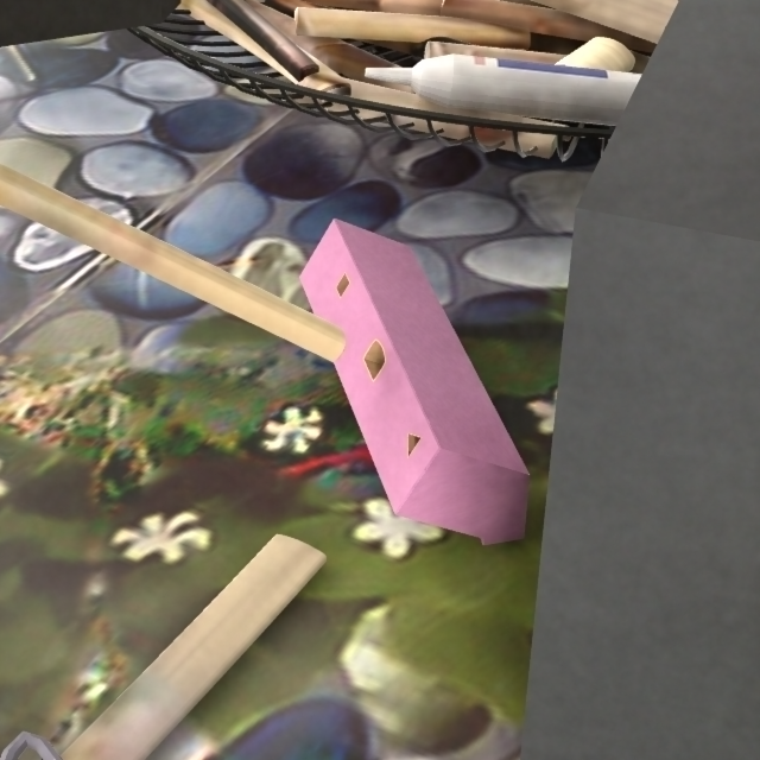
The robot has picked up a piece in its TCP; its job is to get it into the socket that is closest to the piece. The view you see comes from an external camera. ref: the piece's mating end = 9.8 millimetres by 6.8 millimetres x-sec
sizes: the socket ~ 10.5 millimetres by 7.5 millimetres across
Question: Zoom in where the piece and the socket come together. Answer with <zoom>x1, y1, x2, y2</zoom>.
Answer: <zoom>210, 240, 430, 460</zoom>
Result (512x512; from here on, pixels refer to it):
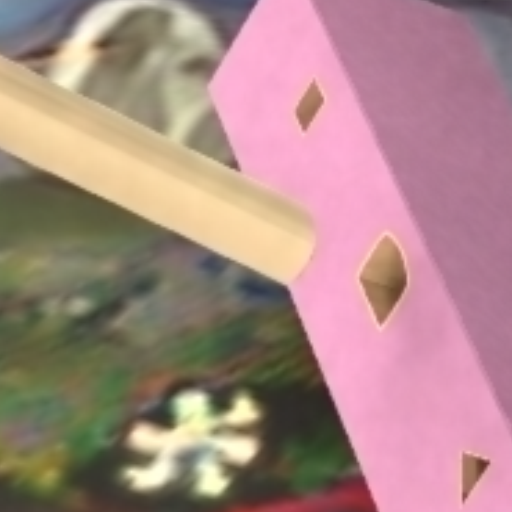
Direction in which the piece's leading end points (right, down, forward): [0.81, 0.38, 0.44]
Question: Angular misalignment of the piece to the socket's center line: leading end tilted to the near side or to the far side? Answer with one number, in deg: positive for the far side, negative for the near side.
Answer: -3
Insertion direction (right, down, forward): [0.83, 0.27, 0.48]
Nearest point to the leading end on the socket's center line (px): [291, 246]
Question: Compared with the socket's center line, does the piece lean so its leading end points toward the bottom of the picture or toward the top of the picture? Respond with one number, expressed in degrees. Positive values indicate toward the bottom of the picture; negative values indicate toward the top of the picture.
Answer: +7
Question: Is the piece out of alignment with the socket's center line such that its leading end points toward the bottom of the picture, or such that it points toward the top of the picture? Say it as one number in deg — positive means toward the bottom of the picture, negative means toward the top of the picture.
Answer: +7
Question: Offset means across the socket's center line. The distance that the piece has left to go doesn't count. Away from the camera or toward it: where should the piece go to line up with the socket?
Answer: Away from it
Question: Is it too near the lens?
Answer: Yes
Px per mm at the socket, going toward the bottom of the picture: 8.7
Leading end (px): [301, 243]
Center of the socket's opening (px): [384, 277]
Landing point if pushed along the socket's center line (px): [394, 274]
